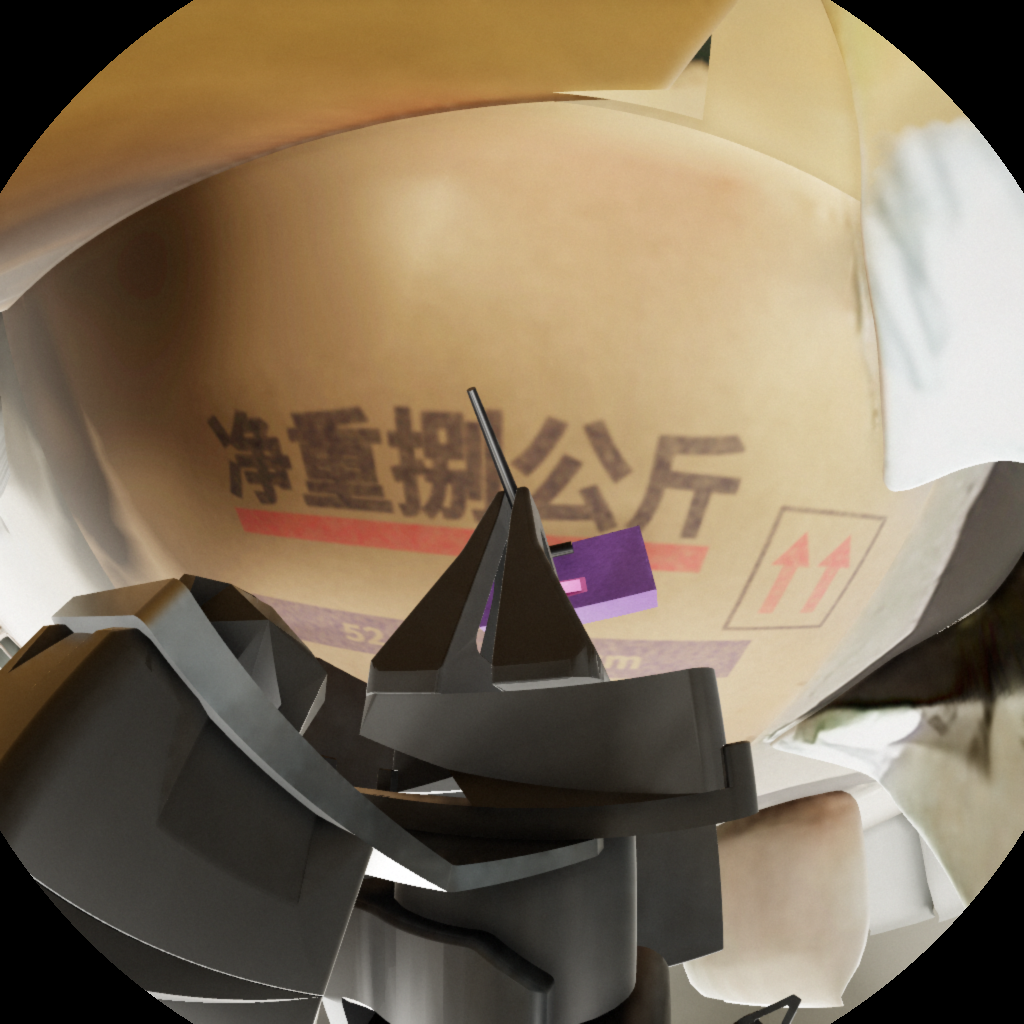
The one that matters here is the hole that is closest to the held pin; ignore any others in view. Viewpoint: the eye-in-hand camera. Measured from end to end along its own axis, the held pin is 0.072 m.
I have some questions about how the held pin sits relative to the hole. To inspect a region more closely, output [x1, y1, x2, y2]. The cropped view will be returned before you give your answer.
[380, 280, 740, 640]
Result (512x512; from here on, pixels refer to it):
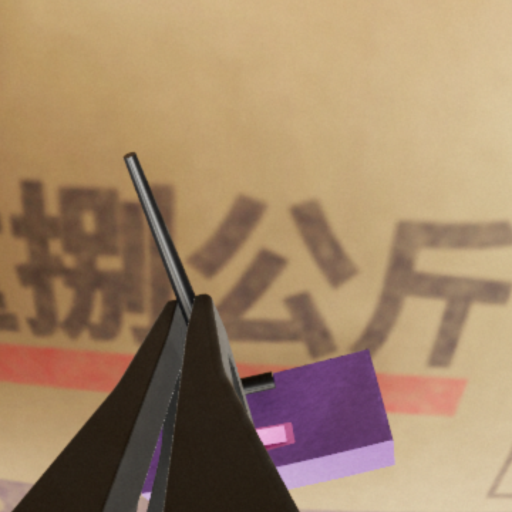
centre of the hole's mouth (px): (238, 444)
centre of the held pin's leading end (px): (225, 396)
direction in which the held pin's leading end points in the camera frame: [0.30, 0.74, 0.61]
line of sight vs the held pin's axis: 45°
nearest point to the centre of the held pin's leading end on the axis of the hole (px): (214, 410)
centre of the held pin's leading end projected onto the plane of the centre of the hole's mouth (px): (247, 432)
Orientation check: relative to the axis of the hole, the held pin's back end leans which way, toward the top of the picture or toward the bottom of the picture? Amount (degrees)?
16° up
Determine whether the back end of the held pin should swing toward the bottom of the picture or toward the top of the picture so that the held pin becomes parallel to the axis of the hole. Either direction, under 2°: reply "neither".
down
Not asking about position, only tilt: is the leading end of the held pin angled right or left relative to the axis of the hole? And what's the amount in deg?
1° left
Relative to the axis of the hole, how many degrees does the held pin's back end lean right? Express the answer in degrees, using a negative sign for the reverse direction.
1
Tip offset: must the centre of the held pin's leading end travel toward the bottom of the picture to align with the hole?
yes
